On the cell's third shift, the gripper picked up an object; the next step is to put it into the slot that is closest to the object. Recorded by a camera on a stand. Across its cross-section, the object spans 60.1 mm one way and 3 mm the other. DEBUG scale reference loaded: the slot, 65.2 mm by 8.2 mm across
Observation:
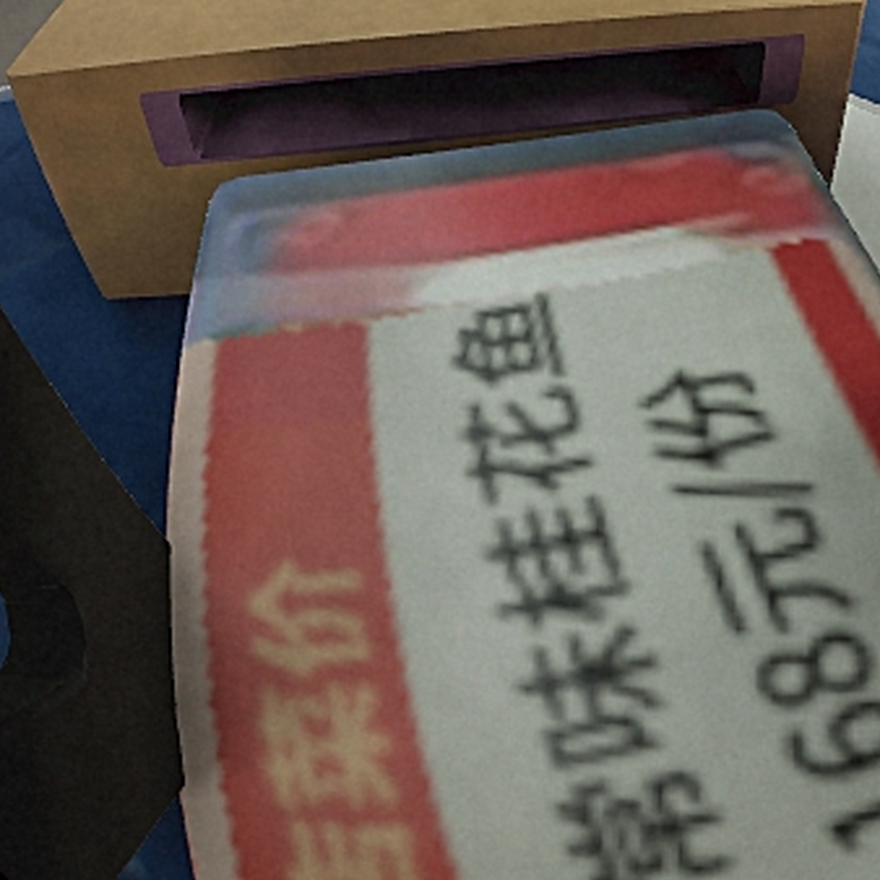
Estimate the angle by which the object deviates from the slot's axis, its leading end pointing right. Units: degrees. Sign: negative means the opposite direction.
-1
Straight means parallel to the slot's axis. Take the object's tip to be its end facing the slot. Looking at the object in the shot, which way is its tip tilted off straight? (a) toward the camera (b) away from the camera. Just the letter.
a
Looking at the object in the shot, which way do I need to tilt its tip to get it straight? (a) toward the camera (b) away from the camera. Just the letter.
b
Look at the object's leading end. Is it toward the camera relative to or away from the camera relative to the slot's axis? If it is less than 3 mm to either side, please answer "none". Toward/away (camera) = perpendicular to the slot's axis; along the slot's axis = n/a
none
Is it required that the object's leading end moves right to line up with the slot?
No
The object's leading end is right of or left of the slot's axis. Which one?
Right
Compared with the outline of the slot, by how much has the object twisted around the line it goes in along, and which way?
Anticlockwise, 2°.
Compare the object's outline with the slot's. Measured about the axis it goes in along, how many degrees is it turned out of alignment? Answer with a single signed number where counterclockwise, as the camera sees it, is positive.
+2 degrees
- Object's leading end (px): [498, 154]
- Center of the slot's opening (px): [473, 100]
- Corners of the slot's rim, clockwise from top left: [176, 94], [766, 41], [758, 102], [197, 159]
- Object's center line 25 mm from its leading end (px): [535, 362]
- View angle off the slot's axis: 32 degrees
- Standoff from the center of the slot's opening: 7.0 mm
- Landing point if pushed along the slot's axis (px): [493, 115]
